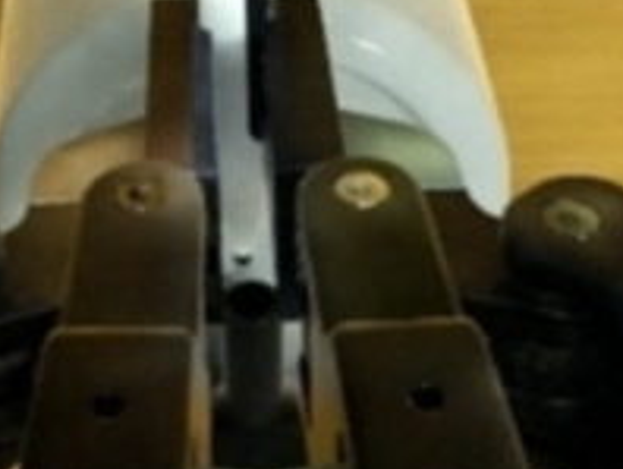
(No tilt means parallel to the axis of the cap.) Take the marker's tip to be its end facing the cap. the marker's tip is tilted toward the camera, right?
no
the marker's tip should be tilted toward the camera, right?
yes
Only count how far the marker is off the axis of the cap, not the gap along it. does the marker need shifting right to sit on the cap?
yes
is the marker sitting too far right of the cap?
no
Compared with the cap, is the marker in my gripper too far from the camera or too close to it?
It's too close to the camera.
